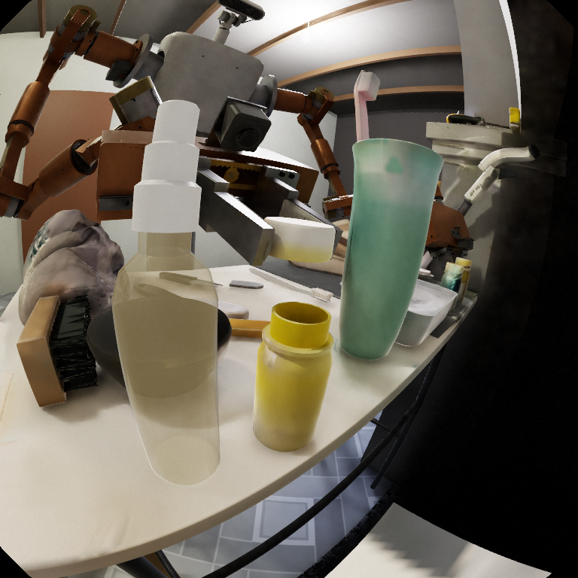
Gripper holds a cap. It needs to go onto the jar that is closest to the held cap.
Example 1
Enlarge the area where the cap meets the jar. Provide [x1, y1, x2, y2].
[190, 230, 350, 390]
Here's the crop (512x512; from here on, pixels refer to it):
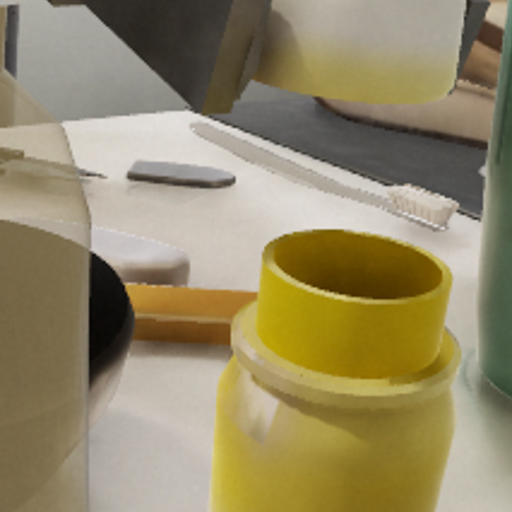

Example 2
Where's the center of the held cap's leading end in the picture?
(338,74)

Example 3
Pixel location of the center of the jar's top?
(358,263)

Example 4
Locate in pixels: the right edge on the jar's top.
(453,275)

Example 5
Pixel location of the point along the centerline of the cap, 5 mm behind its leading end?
(343,38)

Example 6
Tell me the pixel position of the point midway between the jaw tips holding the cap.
(356,47)

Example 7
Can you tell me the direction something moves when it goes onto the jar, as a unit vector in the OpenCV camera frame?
[-0.12, 0.95, 0.29]

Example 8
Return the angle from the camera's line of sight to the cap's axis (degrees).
79°

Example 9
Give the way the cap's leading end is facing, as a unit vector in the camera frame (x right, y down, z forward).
[-0.13, 0.94, 0.33]

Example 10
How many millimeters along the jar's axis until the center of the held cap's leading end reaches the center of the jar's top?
24 mm

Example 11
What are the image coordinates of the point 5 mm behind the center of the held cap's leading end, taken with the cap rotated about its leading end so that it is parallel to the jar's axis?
(342,37)

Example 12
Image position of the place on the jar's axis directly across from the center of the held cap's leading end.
(382,89)

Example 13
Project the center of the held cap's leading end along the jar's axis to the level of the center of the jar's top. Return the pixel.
(317,239)

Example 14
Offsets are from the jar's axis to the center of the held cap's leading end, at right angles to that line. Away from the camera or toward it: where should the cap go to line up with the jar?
Toward it

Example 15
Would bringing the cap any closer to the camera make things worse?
No

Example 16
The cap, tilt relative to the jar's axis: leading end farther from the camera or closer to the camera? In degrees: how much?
farther, 2°

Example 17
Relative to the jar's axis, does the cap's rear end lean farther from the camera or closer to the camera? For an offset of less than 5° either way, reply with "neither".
neither

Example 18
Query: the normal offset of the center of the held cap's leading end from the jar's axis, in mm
9 mm
